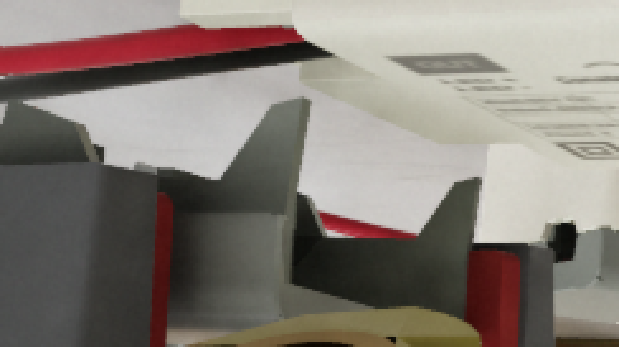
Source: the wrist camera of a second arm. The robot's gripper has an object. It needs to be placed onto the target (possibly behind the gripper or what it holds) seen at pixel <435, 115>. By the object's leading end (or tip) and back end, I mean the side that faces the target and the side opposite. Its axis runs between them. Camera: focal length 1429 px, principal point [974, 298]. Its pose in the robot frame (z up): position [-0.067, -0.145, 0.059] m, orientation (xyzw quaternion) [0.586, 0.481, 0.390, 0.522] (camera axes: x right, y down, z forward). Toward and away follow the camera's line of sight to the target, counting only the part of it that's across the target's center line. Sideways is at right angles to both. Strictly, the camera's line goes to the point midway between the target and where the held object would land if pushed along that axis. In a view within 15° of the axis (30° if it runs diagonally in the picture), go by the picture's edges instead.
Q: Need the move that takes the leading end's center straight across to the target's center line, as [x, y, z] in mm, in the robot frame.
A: [5.7, 10.8, 0.0]
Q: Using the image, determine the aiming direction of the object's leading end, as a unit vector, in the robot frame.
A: [-0.07, 0.00, -1.00]
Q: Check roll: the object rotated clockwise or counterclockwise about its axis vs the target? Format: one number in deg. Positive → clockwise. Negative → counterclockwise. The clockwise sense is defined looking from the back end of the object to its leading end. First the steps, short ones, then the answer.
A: Across its leading end, its midline runs from [152, 137] to [405, 143]
Matched to the target, that would run from [171, 142] to [391, 138]
So it's rolled about 12° clockwise
So: +12
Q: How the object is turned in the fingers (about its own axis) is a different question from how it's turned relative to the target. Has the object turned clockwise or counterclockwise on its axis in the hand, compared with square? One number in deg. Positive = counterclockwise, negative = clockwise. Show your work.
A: Across its leading end, its midline runs from [152, 137] to [405, 143]
Square in the fingers, that would run from [173, 143] to [389, 137]
So it's rolled about 13° clockwise
So: -13
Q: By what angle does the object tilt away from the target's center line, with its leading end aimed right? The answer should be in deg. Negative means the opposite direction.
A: -2
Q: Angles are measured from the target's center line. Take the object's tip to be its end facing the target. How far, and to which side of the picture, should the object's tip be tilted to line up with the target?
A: 2° to the right
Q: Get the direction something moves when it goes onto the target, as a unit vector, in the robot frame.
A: [0.00, 0.00, -1.00]
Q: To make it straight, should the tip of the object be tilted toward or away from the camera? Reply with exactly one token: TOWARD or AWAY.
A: AWAY
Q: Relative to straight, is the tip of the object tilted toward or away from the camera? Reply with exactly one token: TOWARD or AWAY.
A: TOWARD
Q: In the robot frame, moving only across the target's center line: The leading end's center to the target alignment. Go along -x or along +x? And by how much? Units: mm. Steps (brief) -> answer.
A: Move right ≈ 12.0 mm, along [0.62, 0.79, 0.00]
Move farther from the camera ≈ -2.2 mm, along [0.79, -0.62, 0.00]
x: 12.0 × 0.62 + -2.2 × 0.79 = 5.7 mm
So: 5.7 mm +x
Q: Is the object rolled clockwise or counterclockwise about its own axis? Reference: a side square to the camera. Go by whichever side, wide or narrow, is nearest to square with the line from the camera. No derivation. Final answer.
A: Counterclockwise
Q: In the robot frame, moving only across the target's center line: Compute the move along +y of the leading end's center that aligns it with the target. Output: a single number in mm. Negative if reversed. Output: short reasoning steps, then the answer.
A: Move right ≈ 12.0 mm, along [0.62, 0.79, 0.00]
Move farther from the camera ≈ -2.2 mm, along [0.79, -0.62, 0.00]
y: 12.0 × 0.79 + -2.2 × -0.62 = 10.8 mm
So: +10.8
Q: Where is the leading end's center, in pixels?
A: [279, 140]
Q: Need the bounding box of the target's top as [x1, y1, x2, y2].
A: [291, 77, 560, 146]
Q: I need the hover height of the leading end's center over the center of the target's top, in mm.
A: 3.6
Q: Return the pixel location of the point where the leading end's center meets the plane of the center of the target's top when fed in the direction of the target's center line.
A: [284, 99]
